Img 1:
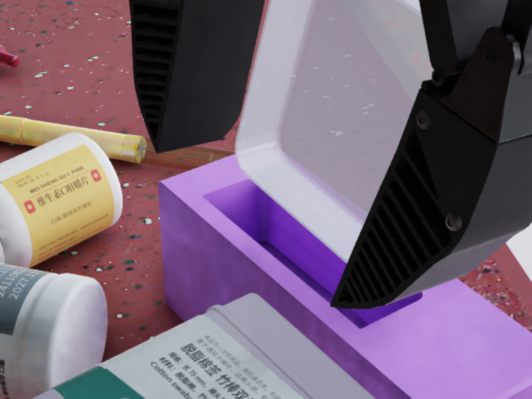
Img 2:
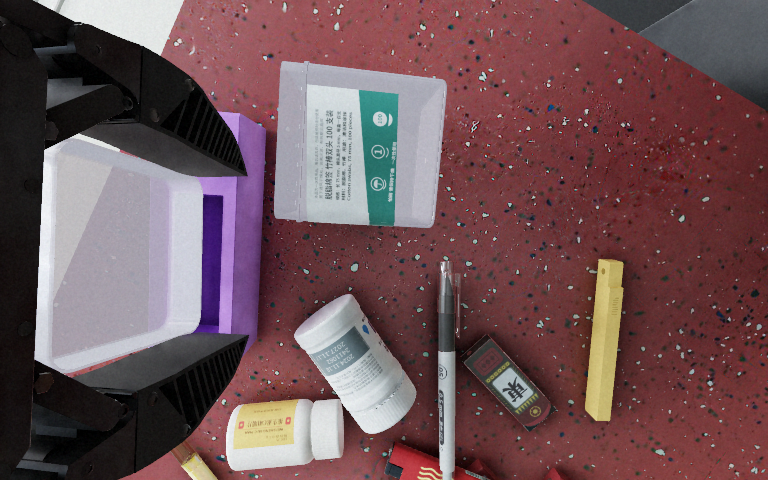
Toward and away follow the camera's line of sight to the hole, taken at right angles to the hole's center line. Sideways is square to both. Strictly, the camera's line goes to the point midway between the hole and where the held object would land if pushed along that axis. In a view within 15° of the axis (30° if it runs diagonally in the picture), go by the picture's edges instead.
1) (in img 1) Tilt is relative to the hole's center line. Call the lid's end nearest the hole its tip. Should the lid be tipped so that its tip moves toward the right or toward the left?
Its tip should move toward the right.
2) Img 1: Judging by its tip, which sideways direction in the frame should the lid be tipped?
Right
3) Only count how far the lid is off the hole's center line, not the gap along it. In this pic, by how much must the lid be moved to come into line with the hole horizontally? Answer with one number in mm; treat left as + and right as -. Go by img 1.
+6.5 mm
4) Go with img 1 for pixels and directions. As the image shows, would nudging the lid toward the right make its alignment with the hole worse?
Yes
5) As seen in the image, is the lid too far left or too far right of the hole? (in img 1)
Too far right
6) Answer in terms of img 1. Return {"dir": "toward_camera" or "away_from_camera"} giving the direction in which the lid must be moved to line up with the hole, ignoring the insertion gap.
{"dir": "away_from_camera"}
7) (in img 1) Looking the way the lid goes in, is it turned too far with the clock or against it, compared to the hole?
Against it
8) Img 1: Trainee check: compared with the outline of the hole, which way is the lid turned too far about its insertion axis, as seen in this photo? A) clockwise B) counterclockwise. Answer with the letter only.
B
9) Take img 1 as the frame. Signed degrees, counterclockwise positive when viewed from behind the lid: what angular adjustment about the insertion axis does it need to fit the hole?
-5
